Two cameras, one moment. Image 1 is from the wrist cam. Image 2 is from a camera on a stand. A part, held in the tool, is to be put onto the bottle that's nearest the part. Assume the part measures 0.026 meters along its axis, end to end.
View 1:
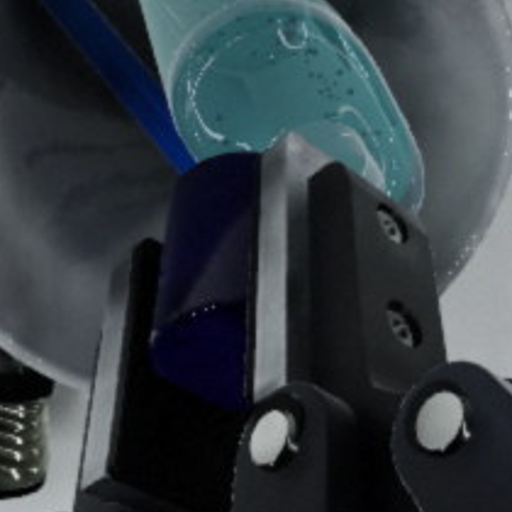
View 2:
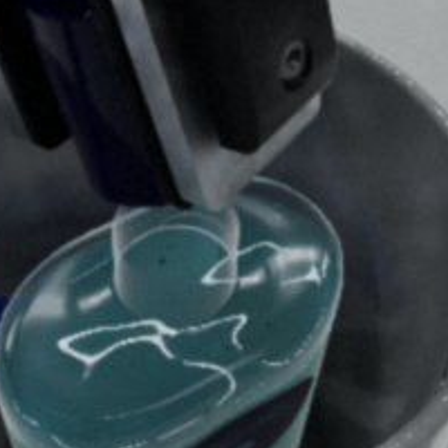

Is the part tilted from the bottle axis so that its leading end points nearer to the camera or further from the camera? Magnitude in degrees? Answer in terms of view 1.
9° nearer

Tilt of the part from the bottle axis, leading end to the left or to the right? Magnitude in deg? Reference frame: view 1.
16° right

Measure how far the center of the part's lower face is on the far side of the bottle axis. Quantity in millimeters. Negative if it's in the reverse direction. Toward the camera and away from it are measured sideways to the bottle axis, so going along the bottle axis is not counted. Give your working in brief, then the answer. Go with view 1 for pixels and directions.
View 1: leading end at (249, 208), bottle at (316, 167)
View 2: leading end at (172, 152), bottle at (173, 272)
Let g be the gap along the axis, d the offset away from view 1's camera, and s the offset to the right in view 1
s ≈ -11.3 mm
In view 1 it looks 1.0 mm out along the axis: 0.54 g + 0.84 d + 0.06 s = 1.0
In view 2 it looks 15.3 mm out along the axis: 0.58 g - 0.28 d - 0.77 s = 15.3
Solving: g = 9.4 mm, d = -4.1 mm
Answer: -4.1
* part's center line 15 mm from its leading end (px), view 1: (246, 291)
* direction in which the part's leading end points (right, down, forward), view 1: [0.00, -0.75, 0.67]
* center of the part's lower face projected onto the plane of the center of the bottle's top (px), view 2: (173, 200)
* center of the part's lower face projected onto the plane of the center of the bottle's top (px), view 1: (237, 175)

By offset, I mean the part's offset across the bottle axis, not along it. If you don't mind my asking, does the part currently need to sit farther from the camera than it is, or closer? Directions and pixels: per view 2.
closer

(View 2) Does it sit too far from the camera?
Yes.
